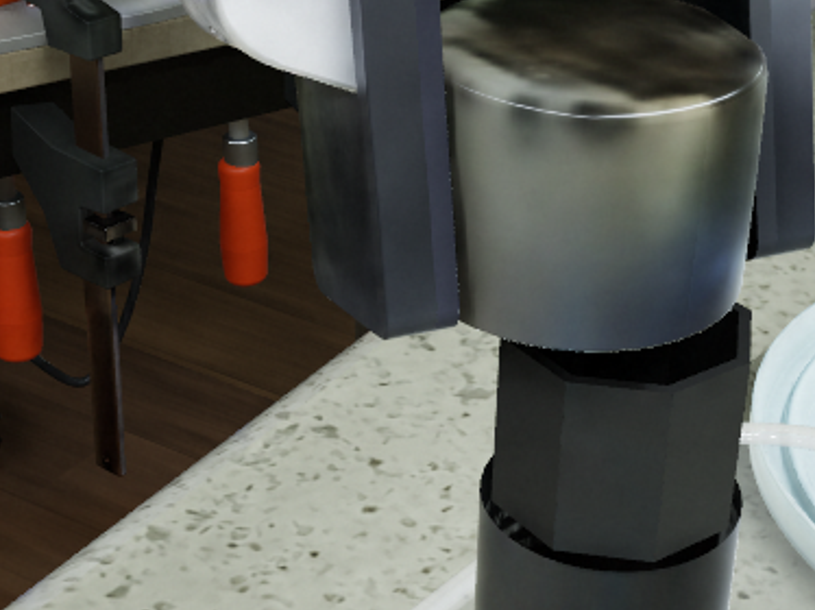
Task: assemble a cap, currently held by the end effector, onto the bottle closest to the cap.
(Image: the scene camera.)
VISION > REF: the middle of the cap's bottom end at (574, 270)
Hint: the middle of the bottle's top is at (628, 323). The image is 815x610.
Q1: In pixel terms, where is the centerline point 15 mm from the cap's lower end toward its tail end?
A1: (585, 136)
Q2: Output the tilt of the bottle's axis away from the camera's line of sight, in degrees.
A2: 60
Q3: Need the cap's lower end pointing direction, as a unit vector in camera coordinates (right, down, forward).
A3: [-0.06, 0.86, 0.51]
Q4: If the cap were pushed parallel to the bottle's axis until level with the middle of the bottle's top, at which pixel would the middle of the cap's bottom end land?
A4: (568, 349)
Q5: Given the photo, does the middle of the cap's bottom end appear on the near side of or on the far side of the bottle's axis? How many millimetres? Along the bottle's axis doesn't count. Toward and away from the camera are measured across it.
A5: 6.5 mm to the near side
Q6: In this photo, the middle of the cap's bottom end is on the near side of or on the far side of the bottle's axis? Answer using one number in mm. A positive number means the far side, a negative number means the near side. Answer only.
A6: -6.5
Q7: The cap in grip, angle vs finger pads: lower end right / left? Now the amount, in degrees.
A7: 1° left
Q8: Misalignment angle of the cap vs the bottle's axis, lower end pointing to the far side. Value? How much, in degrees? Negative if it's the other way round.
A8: 0
